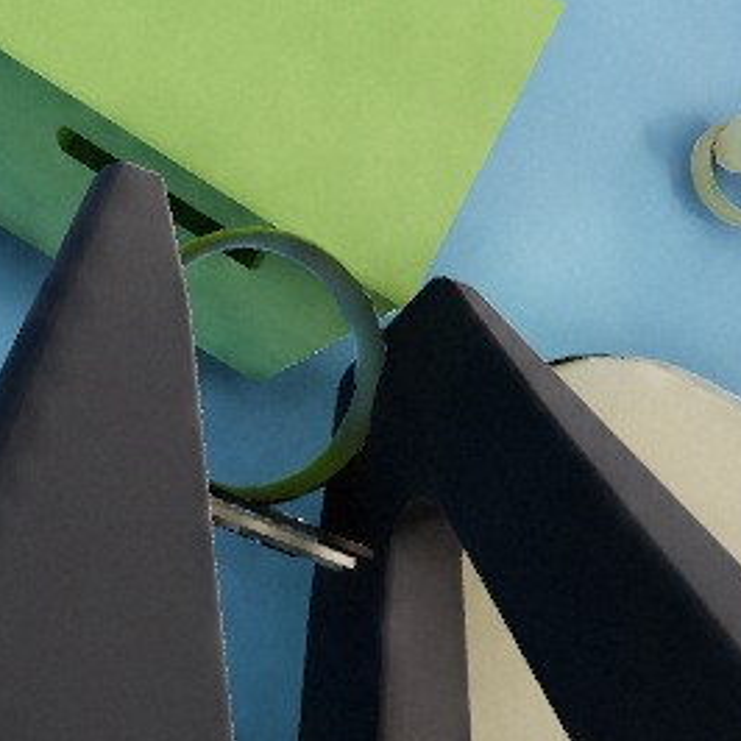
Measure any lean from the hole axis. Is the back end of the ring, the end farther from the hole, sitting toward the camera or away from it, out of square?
Away from it
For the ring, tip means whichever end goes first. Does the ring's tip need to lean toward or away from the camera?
It needs to lean away from the camera.
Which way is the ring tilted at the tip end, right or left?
Left
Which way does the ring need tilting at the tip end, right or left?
Right
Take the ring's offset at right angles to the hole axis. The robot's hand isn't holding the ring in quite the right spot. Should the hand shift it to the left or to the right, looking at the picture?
It should shift it to the left.
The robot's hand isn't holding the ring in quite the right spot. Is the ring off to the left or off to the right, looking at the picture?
It's off to the right.
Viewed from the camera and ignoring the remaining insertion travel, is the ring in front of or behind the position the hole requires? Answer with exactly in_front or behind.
in_front
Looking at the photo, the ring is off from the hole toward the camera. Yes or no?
Yes
